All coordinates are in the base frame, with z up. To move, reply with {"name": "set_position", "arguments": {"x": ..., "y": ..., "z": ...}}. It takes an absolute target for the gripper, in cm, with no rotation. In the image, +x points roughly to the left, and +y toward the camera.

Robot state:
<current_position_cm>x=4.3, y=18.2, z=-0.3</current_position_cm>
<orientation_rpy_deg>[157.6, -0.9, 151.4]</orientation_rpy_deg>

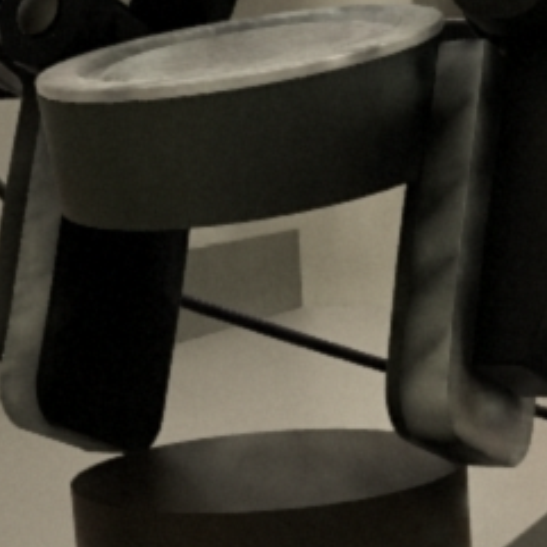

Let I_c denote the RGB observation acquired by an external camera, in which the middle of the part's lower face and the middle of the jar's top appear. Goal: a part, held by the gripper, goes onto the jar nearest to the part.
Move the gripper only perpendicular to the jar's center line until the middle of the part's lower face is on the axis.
{"name": "set_position", "arguments": {"x": 4.4, "y": 18.4, "z": -0.3}}
